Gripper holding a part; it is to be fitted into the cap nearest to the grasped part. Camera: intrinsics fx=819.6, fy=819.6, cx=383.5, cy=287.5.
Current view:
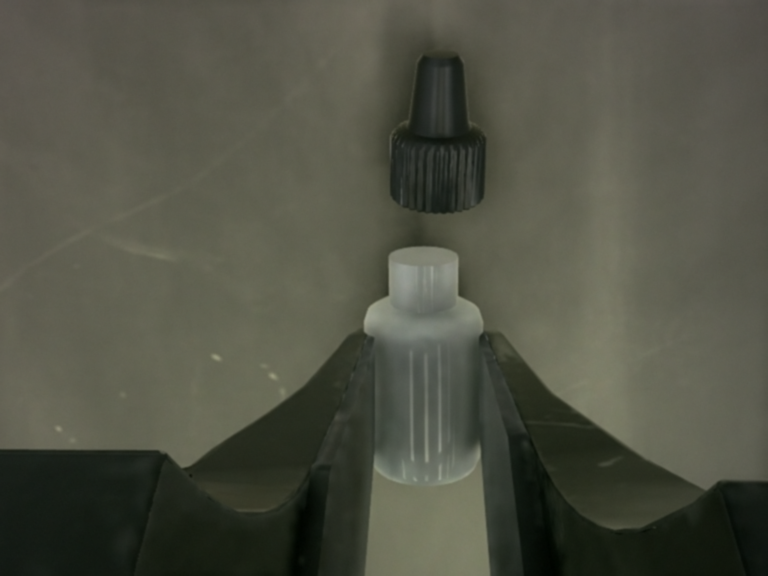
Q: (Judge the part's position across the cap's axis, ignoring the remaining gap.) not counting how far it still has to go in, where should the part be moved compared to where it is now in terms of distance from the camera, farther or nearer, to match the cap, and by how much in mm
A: farther, 3 mm
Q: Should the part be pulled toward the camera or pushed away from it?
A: pushed
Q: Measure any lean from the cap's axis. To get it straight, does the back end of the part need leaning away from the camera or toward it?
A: Away from the camera
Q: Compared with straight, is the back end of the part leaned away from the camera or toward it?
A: Toward the camera
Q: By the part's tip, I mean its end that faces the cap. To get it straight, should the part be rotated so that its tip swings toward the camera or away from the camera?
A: Toward the camera
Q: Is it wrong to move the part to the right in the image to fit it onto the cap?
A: No
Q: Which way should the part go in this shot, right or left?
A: It should go right.
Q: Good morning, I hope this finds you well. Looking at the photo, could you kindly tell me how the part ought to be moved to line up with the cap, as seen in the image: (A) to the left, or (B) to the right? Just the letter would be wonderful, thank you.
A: B
